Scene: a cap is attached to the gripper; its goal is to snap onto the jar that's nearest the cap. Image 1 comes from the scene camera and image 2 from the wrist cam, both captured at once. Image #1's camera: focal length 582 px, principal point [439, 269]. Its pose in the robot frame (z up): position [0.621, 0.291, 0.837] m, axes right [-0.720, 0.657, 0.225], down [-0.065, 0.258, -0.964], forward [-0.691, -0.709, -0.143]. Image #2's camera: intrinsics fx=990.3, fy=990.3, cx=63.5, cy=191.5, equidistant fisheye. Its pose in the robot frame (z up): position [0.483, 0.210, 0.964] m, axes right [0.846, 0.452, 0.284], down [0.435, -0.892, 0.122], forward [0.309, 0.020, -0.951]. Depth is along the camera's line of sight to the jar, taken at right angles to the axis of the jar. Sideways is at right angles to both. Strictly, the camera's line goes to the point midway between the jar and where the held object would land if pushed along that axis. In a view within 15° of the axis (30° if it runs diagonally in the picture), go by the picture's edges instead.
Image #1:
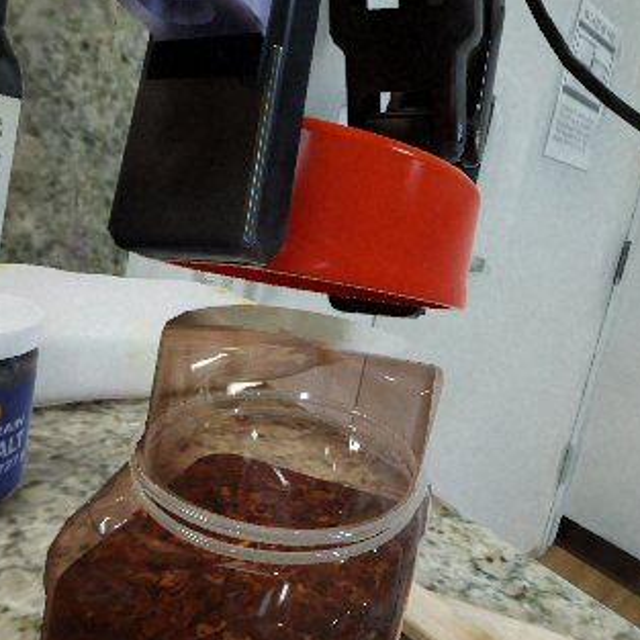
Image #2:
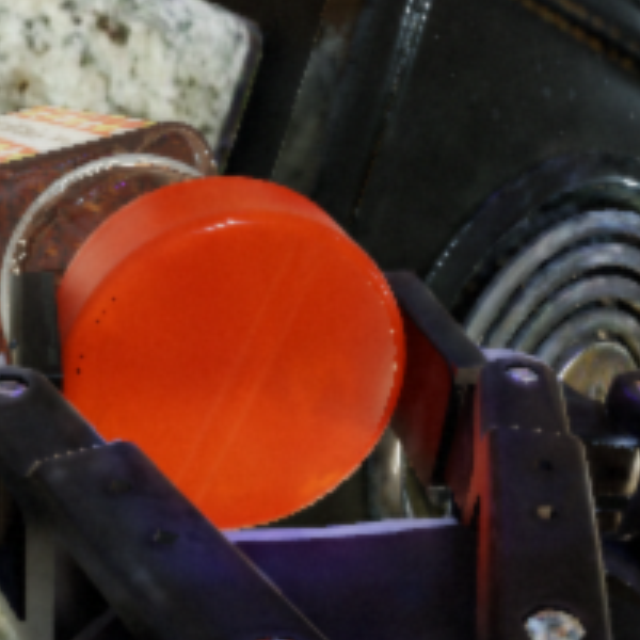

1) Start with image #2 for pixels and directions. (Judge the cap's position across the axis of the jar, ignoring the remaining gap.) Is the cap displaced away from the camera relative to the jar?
Yes

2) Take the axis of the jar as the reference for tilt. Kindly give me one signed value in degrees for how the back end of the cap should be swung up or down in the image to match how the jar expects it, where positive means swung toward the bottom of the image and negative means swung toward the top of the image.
-14°

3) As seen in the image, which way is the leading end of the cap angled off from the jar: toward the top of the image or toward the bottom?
top

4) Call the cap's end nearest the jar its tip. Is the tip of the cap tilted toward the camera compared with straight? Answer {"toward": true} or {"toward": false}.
{"toward": false}

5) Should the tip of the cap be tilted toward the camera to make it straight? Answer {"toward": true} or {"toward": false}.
{"toward": true}
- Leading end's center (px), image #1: [308, 288]
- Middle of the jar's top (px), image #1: [311, 345]
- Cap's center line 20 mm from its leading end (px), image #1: [329, 179]
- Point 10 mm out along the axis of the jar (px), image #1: [321, 292]
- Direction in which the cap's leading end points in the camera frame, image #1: [-0.16, 0.98, -0.12]
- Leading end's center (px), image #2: [212, 331]
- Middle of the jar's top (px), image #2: [171, 312]
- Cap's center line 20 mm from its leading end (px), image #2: [237, 382]
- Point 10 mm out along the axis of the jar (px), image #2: [194, 326]
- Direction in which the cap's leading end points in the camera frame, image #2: [-0.06, -0.26, 0.96]
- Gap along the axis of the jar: 10.9 mm
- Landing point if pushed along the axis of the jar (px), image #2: [187, 316]
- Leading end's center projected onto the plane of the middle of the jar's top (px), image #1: [296, 346]
